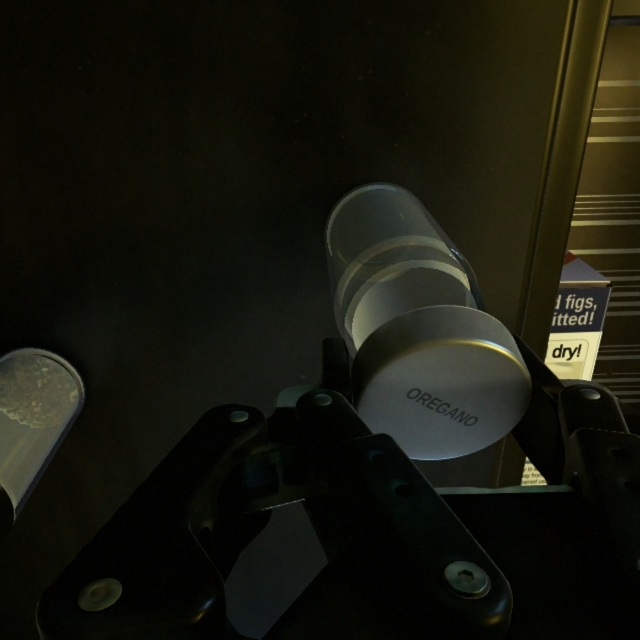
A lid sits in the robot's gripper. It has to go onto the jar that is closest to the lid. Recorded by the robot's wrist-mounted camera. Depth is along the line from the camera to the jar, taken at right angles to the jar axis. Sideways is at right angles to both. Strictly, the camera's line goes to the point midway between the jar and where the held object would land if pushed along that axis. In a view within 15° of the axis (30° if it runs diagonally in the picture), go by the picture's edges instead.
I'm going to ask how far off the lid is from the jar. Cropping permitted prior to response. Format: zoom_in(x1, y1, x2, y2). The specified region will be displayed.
zoom_in(220, 150, 590, 520)
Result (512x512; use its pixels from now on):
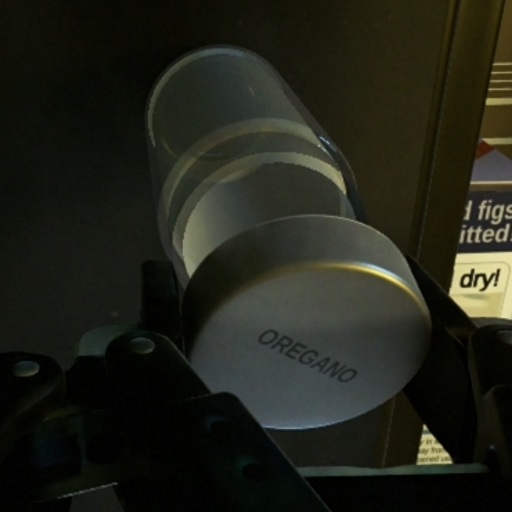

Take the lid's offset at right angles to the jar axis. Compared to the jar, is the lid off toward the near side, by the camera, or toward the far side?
Toward the far side, 9.6 mm.

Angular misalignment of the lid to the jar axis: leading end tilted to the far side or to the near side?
near side

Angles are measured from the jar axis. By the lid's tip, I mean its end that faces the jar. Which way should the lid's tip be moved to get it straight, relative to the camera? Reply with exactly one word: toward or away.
away

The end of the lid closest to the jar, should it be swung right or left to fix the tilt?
It should be swung left.

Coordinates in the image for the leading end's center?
(294, 303)

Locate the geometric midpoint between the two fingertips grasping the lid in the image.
(273, 290)

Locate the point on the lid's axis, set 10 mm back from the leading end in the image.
(304, 341)

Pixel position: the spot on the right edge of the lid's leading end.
(408, 267)

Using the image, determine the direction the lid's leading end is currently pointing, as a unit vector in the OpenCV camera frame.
[-0.02, -0.63, 0.78]

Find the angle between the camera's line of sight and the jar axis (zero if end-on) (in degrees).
27.3°

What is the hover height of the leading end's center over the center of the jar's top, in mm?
20.4 mm

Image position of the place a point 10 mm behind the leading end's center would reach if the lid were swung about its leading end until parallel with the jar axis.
(306, 331)

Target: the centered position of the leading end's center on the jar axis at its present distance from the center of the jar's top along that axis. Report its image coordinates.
(279, 264)
